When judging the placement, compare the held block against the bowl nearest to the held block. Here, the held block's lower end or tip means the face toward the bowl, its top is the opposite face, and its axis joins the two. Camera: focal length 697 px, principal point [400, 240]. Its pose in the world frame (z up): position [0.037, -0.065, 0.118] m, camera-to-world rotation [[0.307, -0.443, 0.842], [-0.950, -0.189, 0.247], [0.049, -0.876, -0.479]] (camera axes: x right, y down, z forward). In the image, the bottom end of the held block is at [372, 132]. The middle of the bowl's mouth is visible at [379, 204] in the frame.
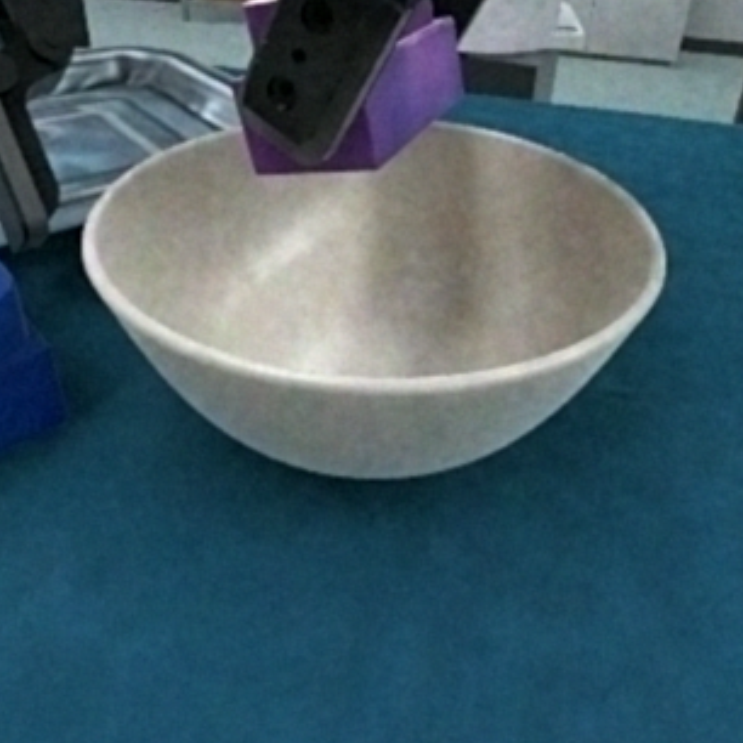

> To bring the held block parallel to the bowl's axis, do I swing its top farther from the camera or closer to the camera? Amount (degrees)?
closer, 6°
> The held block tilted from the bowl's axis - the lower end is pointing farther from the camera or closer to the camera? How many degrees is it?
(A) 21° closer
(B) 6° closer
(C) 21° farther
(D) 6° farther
B
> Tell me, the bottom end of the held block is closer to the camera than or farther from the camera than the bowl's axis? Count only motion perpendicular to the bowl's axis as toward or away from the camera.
farther
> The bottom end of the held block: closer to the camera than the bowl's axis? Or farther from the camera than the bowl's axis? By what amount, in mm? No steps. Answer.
farther, 28 mm
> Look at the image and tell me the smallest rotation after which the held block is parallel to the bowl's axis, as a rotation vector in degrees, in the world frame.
[14, -1, 0]
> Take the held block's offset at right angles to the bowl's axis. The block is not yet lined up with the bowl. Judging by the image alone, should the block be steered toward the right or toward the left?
Toward the right
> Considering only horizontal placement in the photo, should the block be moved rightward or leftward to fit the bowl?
It should be moved rightward.
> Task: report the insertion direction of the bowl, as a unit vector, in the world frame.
[0.00, 0.00, -1.00]
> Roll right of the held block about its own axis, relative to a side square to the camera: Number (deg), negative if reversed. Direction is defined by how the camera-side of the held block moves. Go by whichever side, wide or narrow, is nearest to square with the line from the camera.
-27
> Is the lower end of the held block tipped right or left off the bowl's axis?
right
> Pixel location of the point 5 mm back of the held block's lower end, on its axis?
[368, 113]
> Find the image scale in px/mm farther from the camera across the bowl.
2.0
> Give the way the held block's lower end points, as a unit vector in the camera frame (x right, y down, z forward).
[0.17, 0.91, 0.39]
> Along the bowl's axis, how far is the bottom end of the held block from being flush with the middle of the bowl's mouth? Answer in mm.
6 mm
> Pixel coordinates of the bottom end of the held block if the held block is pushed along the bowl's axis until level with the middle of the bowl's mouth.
[371, 155]
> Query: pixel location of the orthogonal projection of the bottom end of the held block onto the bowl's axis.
[380, 179]
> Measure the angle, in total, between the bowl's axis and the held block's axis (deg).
14°
